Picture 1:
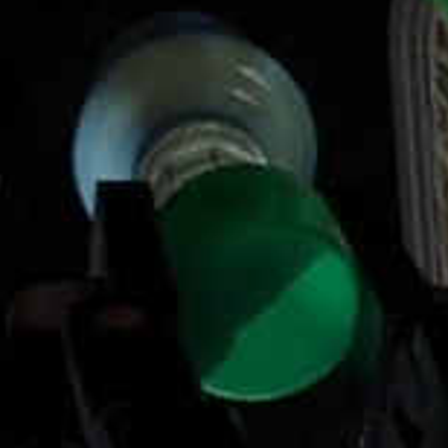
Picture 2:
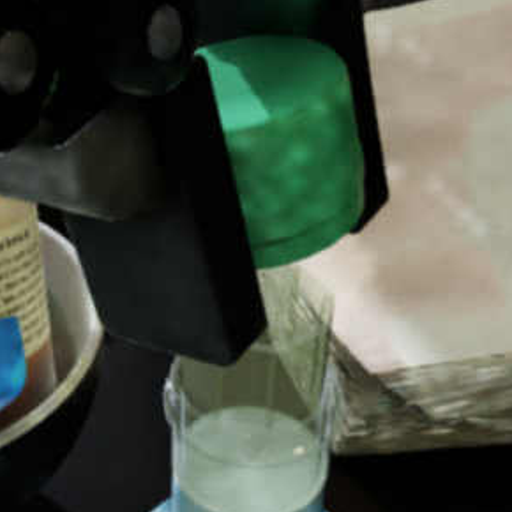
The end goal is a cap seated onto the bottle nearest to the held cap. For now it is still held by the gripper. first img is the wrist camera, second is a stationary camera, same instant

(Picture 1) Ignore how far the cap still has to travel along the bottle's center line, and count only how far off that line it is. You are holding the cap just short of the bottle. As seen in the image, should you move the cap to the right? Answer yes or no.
No
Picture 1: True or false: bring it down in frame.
True
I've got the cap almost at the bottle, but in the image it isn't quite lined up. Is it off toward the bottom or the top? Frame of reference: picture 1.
top
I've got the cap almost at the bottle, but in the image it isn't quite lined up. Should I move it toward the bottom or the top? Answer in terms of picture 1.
bottom
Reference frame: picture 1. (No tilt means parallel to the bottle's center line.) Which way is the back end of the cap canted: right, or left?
It's canted right.
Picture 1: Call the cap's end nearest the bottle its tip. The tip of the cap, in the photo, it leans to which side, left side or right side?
left
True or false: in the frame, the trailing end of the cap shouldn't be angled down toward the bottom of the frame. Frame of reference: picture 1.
True
